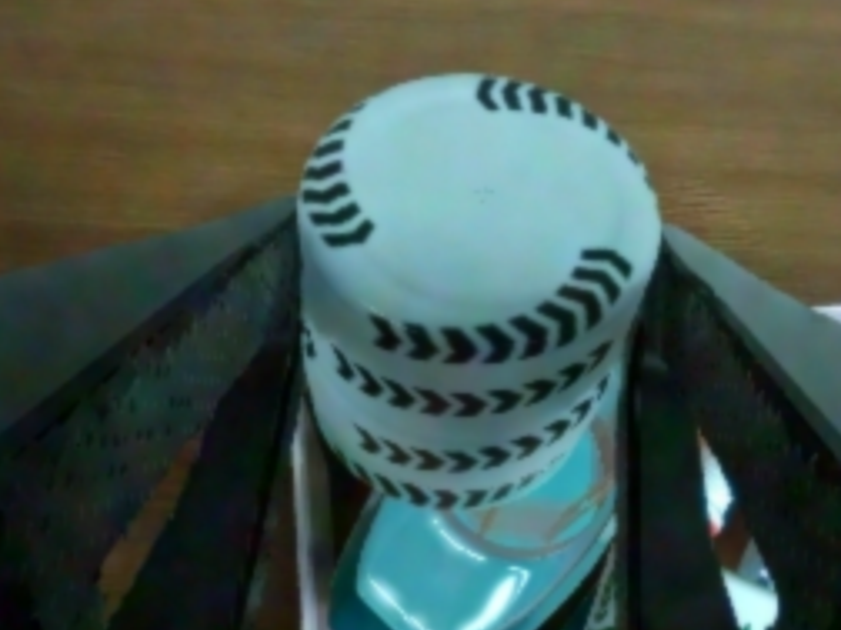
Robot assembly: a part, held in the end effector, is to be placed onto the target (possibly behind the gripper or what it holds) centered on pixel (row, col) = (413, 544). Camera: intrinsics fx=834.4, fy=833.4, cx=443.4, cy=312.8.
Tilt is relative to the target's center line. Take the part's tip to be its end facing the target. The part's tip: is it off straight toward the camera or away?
Toward, by 9°.

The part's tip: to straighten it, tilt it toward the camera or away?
Away, by 9°.
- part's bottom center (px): (450, 381)
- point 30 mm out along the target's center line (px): (592, 319)
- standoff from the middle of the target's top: 10.6 mm
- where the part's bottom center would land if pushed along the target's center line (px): (446, 409)
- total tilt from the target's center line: 9 degrees
